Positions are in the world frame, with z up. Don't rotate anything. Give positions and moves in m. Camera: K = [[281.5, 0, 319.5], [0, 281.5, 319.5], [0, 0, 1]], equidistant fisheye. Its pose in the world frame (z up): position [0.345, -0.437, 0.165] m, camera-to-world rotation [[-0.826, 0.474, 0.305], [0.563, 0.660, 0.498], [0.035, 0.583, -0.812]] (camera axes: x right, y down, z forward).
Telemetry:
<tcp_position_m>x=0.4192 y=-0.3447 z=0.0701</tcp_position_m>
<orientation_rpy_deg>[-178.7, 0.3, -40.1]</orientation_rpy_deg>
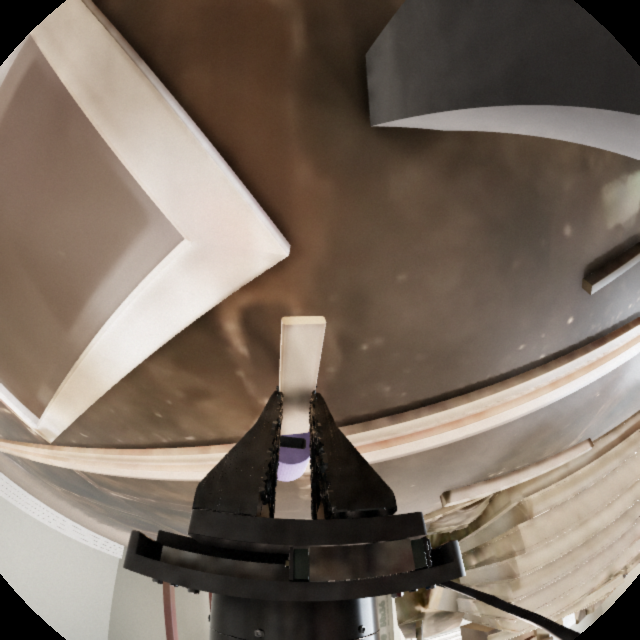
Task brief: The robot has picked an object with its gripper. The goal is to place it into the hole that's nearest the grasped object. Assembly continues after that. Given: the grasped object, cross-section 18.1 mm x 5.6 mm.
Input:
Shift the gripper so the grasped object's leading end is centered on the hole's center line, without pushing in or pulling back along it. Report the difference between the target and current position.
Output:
x=-0.0001 y=0.0001 z=-0.0028
